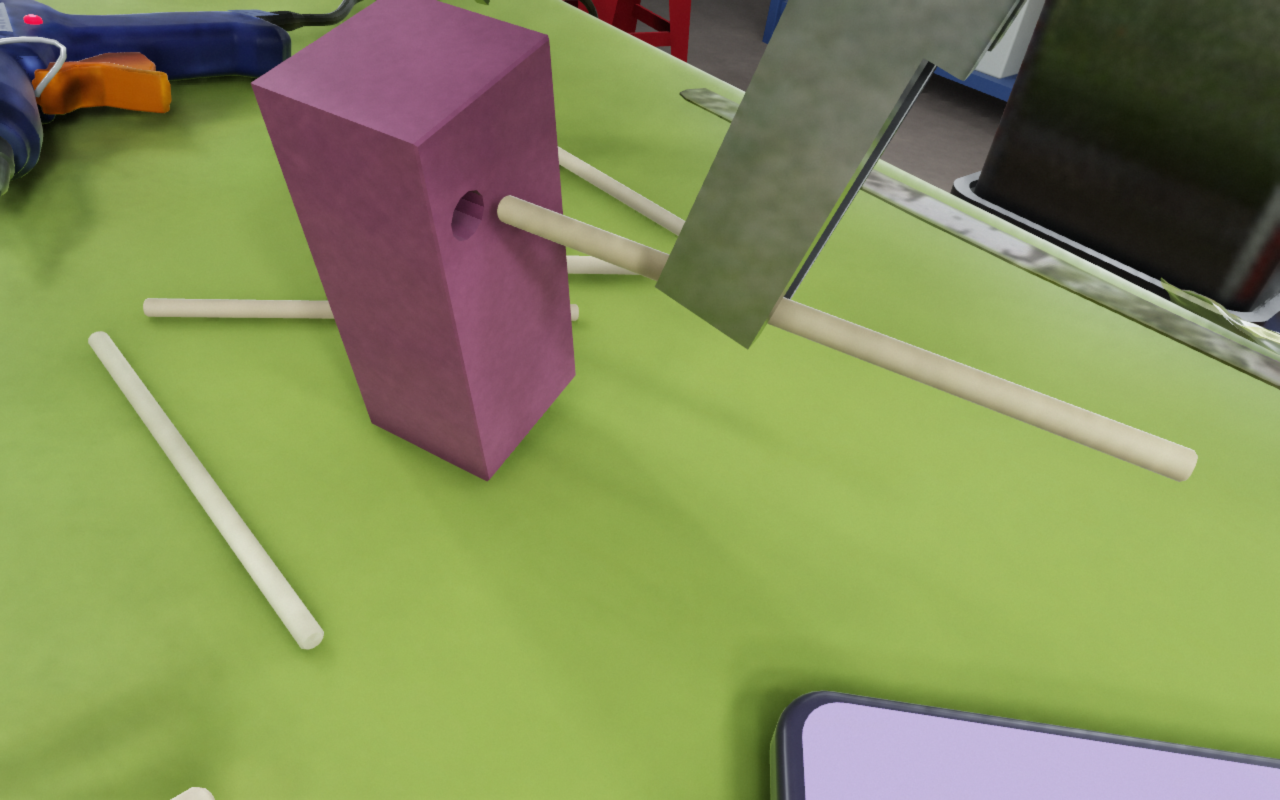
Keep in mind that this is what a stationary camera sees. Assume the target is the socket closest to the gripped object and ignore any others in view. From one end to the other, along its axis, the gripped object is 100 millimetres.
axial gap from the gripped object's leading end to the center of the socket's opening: 4.0 mm
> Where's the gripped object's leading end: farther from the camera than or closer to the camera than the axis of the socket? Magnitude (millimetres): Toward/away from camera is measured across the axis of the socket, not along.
2.2 mm farther
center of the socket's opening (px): (468, 215)
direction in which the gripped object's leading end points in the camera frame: [-0.88, -0.38, 0.30]
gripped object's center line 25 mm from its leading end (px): (647, 262)
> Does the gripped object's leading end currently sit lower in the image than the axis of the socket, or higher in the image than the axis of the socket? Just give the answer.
higher
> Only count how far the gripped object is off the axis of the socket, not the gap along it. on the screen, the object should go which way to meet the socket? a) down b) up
a
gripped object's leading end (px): (503, 207)
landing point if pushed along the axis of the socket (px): (482, 199)
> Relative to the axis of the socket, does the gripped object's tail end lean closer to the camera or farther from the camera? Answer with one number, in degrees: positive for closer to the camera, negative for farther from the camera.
-1
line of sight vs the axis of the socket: 58 deg
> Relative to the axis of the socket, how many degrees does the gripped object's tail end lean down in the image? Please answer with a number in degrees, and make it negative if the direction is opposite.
0
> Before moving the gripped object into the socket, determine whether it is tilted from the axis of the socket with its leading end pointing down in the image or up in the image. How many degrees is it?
0 deg
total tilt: 1 deg
